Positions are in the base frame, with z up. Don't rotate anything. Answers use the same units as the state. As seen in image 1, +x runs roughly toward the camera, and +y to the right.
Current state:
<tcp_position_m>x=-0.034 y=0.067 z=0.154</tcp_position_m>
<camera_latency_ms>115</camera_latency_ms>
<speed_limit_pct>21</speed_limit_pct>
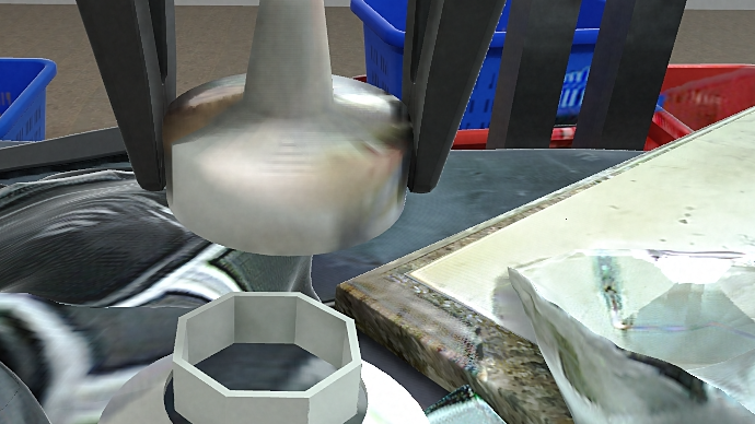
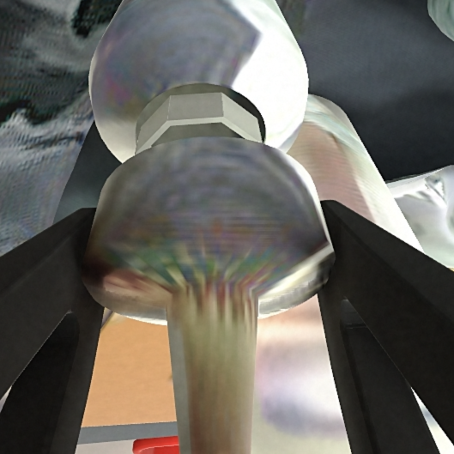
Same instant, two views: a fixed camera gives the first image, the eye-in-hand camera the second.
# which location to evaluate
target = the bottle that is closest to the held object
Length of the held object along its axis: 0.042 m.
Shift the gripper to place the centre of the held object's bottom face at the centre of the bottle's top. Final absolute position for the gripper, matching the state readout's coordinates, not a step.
x=-0.025 y=0.063 z=0.133
